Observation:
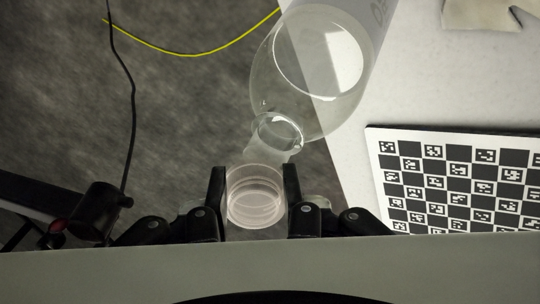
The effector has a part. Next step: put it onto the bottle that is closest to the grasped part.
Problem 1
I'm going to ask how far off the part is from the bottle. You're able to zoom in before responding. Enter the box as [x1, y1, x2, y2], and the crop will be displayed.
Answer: [190, 110, 320, 240]
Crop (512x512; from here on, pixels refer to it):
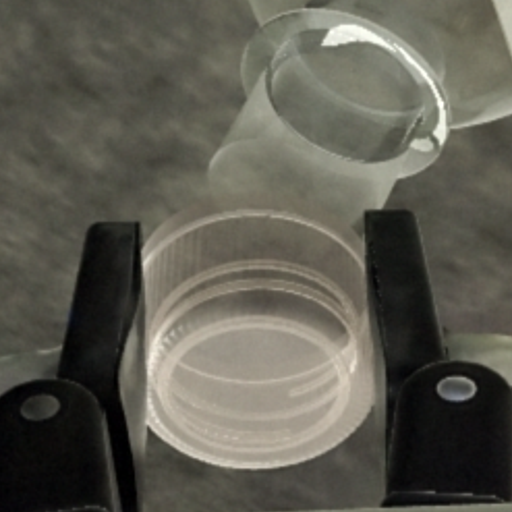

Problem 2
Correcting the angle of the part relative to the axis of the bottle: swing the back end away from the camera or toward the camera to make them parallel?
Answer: Away

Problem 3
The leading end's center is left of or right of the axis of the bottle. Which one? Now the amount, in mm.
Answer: Right, 1.1 mm

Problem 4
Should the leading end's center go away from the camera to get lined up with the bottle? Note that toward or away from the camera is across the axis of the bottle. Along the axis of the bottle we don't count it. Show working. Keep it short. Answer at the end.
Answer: Leading end at (254, 282), bottle at (338, 108)
Gap along the axis ≈ 30.4 mm
Pushed straight on, it lands at (338, 124)
Its miss has a component of 14.2 px away from the camera
Scale that way ≈ 4.55 px/mm
Offset = 14.2 / 4.55 = 3.1 mm
Answer: No

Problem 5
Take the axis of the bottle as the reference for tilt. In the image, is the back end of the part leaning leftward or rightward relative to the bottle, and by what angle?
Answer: Rightward, 19°

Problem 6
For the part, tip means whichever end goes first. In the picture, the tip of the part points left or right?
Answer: left
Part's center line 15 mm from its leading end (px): (255, 366)
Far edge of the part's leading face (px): (223, 362)
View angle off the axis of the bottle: 50°
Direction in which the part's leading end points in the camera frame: [-0.04, -0.63, 0.77]
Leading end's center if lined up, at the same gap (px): (253, 266)
